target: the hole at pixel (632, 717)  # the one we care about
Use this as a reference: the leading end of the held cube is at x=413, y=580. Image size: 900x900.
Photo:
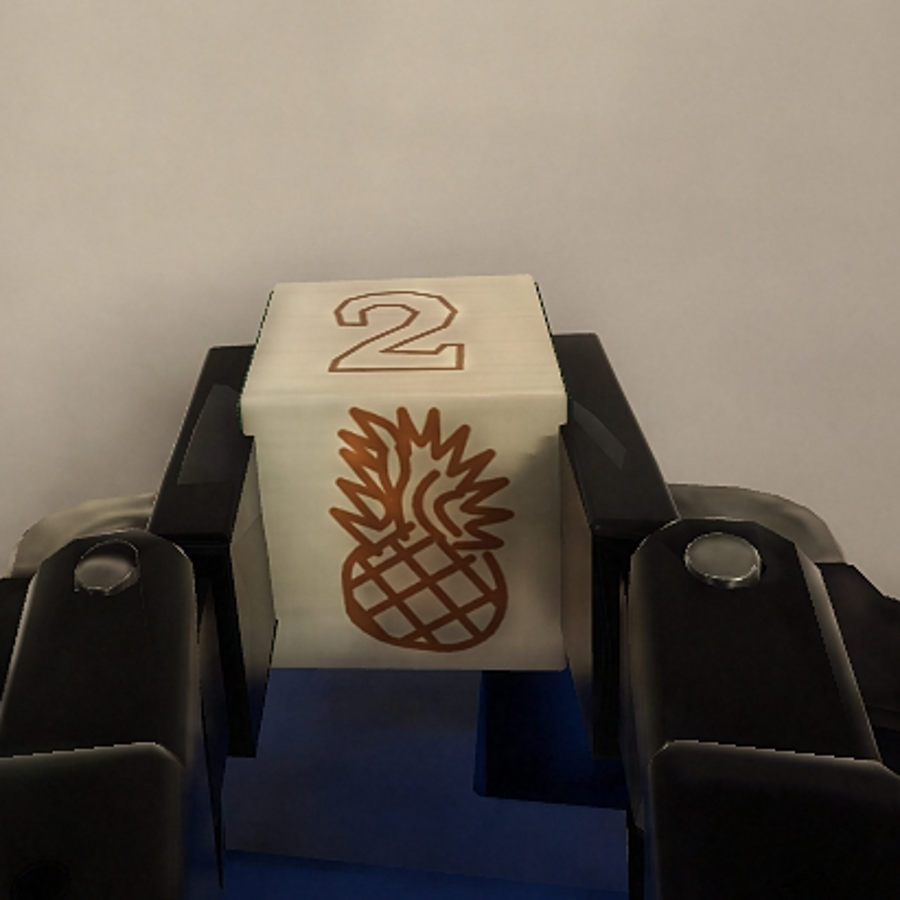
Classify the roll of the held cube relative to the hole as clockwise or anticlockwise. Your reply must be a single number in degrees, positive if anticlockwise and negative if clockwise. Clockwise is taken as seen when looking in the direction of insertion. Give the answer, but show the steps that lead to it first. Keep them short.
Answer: Across its leading end, its midline runs from x=278, y=580 to x=552, y=580
Matched to the hole, that would run from x=279, y=572 to x=553, y=587
So it's rolled about 5° anticlockwise
Answer: +5
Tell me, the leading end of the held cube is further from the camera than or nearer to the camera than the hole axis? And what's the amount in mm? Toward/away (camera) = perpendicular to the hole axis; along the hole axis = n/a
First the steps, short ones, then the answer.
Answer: Leading end at x=413, y=580, hole at x=632, y=717
Gap along the axis ≈ 10.8 mm
Pushed straight in, it lands at x=415, y=673
Its miss has a component of 28.9 px further from the camera
Scale that way ≈ 5.09 px/mm
Offset = 28.9 / 5.09 = 5.7 mm
Answer: 5.7 mm further
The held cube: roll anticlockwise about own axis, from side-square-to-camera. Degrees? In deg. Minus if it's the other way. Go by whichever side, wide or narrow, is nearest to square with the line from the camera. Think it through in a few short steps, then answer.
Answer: Across its leading end, its midline runs from x=278, y=580 to x=552, y=580
Square to the camera, that would run from x=277, y=582 to x=552, y=578
So it's rolled about 1° clockwise
Answer: -1
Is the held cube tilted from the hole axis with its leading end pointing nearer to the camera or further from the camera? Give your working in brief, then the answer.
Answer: If it were straight, the held cube would be seen about 65° from end-on
It's seen about 55° from end-on
Its back end leans 65 - 55 = 10° nearer to the camera, so its leading end points further from the camera
Answer: Further
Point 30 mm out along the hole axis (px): x=631, y=430
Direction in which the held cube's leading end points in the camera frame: [0.08, 0.95, 0.31]
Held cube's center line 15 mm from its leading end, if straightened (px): x=409, y=446
